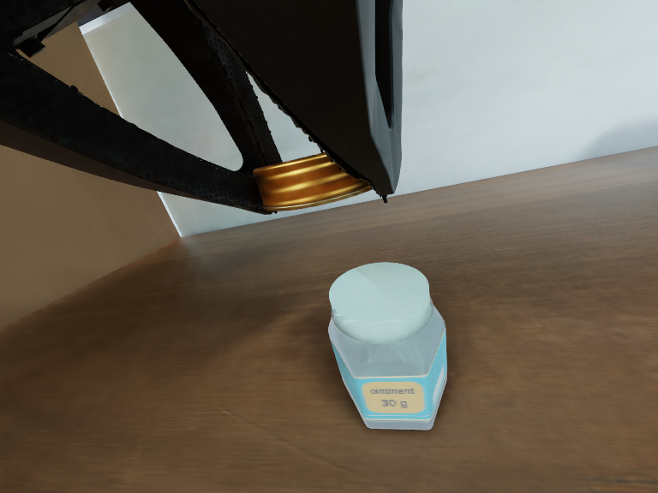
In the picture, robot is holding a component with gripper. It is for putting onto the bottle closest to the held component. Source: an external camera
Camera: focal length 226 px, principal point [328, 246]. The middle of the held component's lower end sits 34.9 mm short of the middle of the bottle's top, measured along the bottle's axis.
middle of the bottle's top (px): [376, 286]
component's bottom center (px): [323, 191]
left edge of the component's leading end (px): [265, 204]
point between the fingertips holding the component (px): [327, 194]
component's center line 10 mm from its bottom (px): [316, 160]
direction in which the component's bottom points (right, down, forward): [0.21, 0.90, 0.39]
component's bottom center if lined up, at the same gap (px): [358, 187]
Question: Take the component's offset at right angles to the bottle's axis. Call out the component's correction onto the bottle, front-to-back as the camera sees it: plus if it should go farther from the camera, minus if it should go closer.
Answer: -6.6 mm
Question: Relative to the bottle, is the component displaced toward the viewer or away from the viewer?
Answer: Away from the viewer
